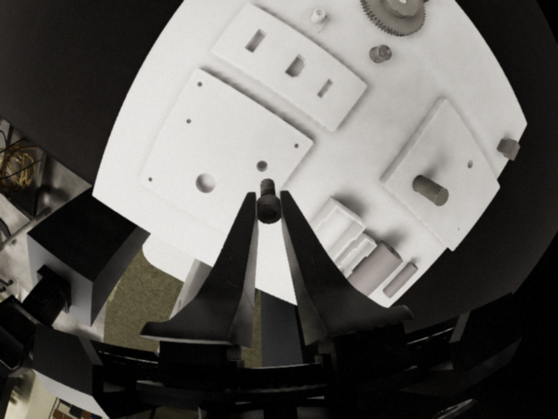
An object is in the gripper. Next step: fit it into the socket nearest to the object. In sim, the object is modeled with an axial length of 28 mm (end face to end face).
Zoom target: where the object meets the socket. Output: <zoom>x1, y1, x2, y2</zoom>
<zoom>230, 140, 330, 240</zoom>
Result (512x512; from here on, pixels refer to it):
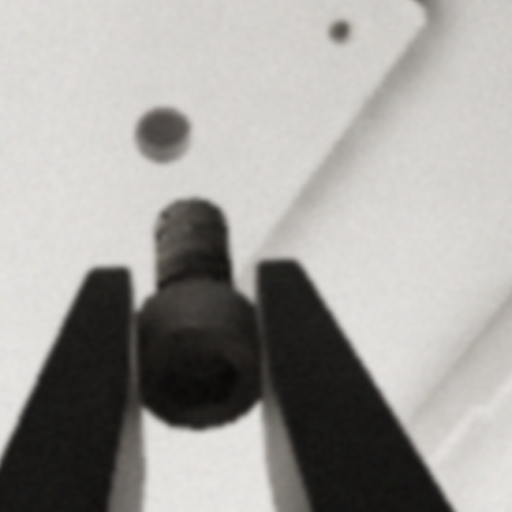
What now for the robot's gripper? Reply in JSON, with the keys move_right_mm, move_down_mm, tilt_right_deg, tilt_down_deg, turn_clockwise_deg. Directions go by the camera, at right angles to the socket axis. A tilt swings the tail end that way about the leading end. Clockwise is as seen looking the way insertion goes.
{"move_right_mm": -3.0, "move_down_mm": 3.9, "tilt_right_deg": 0, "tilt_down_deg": -12, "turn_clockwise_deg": 0}
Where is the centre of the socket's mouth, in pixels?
[163, 135]
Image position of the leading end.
[190, 226]
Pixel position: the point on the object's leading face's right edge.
[227, 225]
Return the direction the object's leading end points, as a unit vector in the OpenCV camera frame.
[-0.07, -0.60, 0.80]
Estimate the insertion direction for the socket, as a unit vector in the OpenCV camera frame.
[-0.07, -0.42, 0.91]
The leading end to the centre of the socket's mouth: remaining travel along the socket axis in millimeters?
Can't tell exactly from nearly end-on: probably 52 to 72 mm. A look from the side would help.
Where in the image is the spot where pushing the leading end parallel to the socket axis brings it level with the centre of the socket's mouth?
[182, 110]
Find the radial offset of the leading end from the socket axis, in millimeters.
5.0
